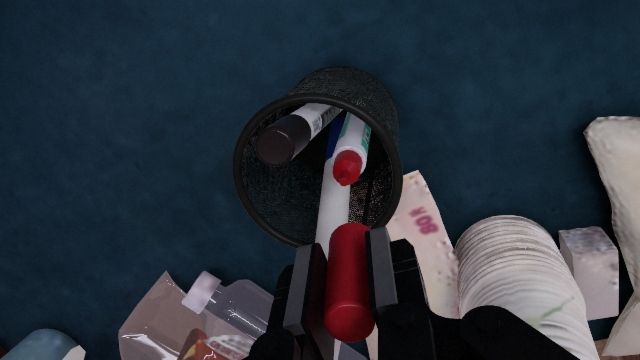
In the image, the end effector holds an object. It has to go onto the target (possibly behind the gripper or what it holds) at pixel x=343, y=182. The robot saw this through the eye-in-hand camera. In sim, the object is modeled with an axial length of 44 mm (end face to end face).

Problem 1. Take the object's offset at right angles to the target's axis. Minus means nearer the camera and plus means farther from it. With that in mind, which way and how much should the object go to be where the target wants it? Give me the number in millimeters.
-6.3 mm

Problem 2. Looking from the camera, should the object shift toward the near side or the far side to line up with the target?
Near side

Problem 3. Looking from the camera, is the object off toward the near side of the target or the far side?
Far side

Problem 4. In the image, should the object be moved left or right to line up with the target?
Left

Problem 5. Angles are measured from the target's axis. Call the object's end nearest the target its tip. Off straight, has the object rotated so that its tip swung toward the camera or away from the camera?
Away from the camera

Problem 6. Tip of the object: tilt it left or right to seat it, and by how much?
Right by 4°

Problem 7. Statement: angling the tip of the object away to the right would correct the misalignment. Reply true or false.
true
